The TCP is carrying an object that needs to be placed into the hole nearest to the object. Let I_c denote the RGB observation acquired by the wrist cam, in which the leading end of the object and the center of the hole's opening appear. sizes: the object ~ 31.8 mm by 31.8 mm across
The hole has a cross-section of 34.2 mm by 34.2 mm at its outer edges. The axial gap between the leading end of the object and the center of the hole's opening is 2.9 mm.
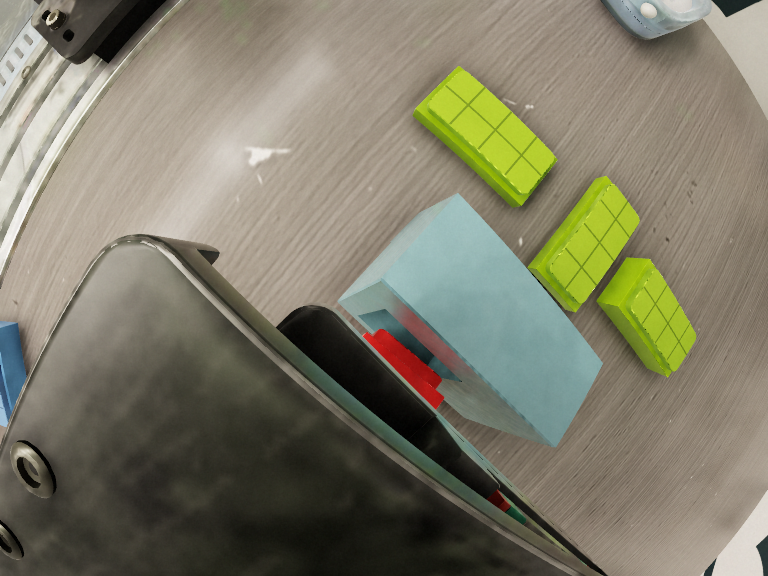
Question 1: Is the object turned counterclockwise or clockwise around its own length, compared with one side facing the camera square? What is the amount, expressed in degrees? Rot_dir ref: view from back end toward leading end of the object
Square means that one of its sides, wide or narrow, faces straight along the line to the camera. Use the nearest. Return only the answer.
8.9 degrees clockwise

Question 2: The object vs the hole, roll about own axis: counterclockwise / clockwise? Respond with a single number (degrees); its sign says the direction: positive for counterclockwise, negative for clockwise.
8.8

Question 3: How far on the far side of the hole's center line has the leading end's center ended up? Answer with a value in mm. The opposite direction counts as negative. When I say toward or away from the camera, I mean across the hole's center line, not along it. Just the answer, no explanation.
2.1

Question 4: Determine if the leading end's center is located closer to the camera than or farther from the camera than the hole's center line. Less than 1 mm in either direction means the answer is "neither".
farther
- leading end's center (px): (403, 357)
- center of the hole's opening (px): (405, 346)
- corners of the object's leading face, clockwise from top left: (367, 337), (382, 326), (445, 380), (420, 381)
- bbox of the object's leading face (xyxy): [367, 326, 445, 381]
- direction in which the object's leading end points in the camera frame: [0.62, -0.71, 0.33]
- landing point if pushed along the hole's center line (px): (408, 350)
